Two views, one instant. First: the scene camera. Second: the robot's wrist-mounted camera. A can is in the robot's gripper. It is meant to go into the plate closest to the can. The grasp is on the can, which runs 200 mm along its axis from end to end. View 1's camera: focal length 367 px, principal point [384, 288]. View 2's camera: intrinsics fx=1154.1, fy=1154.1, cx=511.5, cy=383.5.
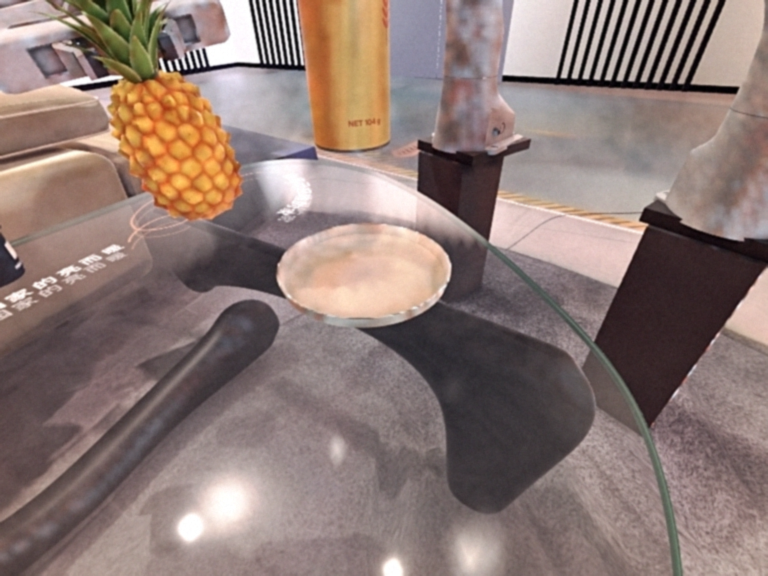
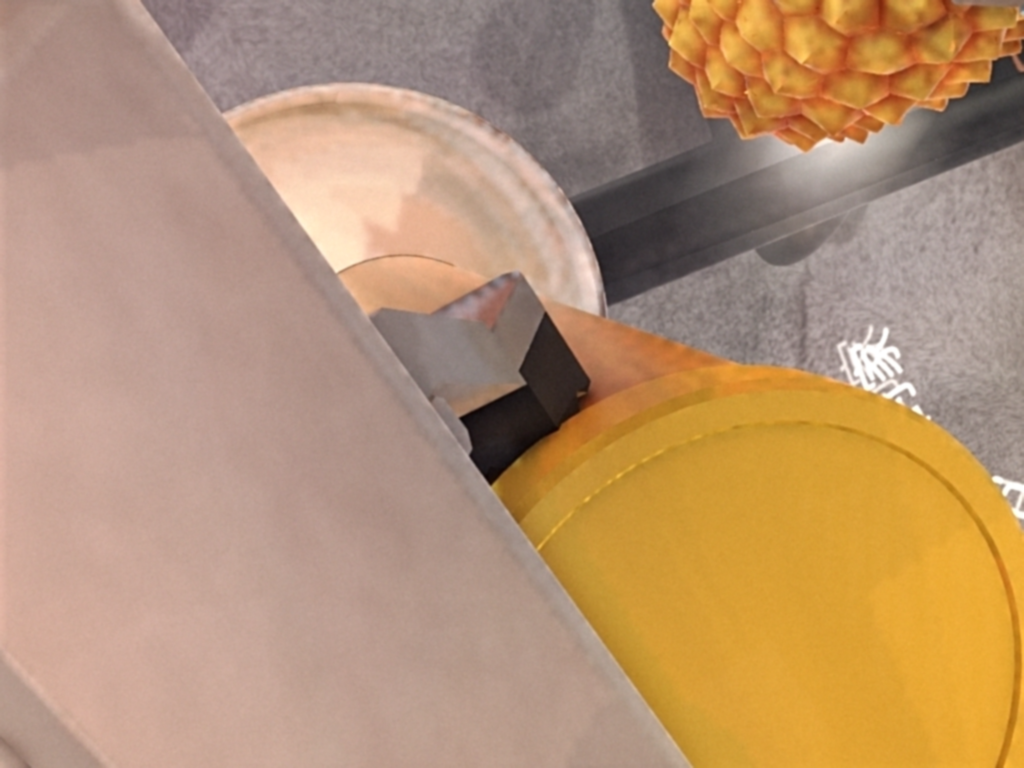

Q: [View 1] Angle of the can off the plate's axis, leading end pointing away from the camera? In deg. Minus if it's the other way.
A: -0.3

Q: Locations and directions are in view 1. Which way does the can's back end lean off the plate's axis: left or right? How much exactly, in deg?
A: Left, 0.1°

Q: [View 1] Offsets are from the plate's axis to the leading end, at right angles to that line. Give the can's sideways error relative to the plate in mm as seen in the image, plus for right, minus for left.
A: -4 mm

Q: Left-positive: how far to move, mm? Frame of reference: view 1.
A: -4 mm

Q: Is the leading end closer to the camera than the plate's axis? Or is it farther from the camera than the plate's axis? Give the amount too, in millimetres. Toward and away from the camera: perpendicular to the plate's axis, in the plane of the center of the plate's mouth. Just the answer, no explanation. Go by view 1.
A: Closer, 14 mm

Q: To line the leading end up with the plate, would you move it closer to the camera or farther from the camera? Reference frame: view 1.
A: Farther
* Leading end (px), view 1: [352, 142]
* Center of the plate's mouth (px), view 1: [363, 262]
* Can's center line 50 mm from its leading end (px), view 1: [348, 79]
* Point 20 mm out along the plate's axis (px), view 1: [362, 247]
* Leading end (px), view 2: [401, 383]
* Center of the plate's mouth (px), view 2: [360, 348]
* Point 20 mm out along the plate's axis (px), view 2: [368, 356]
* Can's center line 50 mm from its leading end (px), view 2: [441, 421]
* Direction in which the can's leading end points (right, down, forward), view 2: [-0.27, -0.17, 0.95]
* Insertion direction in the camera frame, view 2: [-0.27, -0.17, 0.95]
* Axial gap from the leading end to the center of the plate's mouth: 138 mm
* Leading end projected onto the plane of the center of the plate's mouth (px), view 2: [336, 320]
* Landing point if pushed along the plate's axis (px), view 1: [360, 269]

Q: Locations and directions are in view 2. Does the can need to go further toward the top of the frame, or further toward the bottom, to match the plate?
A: Further toward the bottom

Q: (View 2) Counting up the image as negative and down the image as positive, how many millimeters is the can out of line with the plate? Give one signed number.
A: -11 mm
